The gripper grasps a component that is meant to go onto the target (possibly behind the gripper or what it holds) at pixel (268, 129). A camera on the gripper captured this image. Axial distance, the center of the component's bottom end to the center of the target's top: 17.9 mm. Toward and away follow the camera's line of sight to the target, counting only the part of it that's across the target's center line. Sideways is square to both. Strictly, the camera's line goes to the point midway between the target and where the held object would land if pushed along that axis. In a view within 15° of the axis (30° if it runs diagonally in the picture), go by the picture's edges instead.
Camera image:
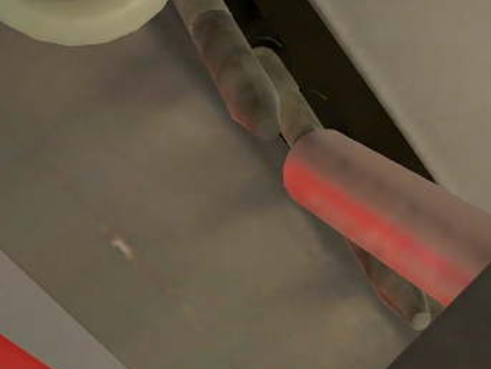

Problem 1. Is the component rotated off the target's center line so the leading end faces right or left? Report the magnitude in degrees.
Left, 14 degrees
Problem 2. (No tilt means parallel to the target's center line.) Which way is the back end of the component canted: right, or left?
It's canted right.
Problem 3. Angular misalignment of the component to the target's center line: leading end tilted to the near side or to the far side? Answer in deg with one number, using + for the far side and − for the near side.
0
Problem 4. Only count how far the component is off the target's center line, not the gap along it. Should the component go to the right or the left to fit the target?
It should go to the left.
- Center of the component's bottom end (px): [320, 168]
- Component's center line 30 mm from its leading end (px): [430, 235]
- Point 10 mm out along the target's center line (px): [281, 154]
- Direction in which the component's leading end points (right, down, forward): [-0.56, -0.24, 0.80]
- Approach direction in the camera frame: [-0.36, -0.37, 0.85]
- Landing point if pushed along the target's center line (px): [292, 122]
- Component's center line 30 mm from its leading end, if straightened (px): [382, 270]
